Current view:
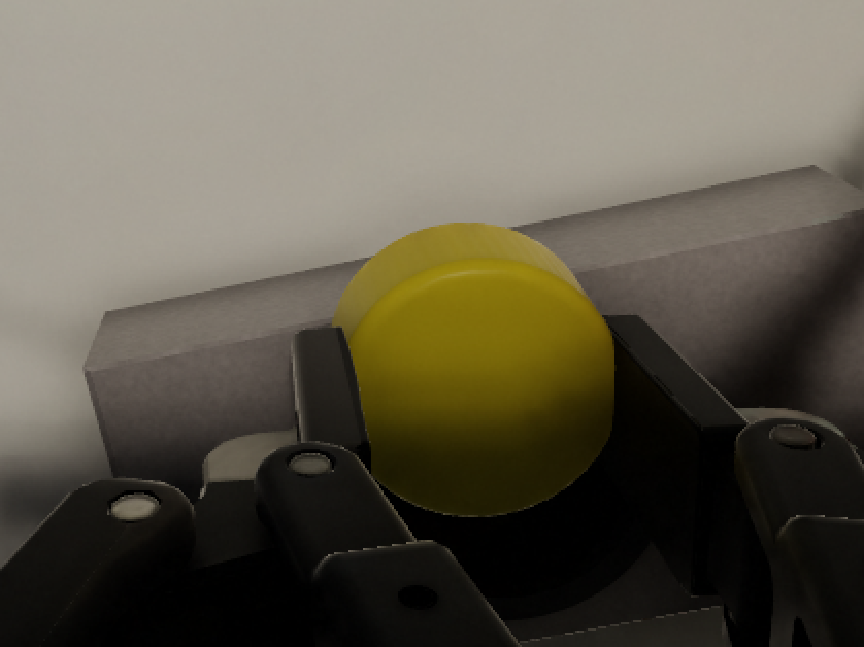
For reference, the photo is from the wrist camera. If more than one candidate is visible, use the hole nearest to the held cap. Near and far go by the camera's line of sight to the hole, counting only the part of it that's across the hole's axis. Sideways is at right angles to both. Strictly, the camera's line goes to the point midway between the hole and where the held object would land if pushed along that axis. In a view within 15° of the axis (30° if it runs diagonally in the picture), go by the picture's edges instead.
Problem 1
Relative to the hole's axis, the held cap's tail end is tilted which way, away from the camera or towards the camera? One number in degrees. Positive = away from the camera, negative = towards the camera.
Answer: 1
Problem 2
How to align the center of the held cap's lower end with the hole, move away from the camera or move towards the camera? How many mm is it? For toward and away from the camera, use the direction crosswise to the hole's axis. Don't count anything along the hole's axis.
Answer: away, 24 mm
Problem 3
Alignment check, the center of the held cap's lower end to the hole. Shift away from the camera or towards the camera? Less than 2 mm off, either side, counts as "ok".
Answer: away
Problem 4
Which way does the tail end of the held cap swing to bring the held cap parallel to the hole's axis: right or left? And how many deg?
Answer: right, 1°
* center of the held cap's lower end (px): (460, 346)
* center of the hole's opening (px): (506, 475)
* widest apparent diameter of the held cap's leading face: 265 px
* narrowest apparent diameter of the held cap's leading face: 240 px
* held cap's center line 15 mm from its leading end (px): (476, 392)
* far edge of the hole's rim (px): (551, 590)
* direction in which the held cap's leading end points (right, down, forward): [0.02, -0.27, 0.96]
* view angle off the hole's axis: 31°
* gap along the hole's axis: 1 mm
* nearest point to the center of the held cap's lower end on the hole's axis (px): (508, 478)
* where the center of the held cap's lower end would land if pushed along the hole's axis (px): (459, 343)
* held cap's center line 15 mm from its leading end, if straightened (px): (477, 389)
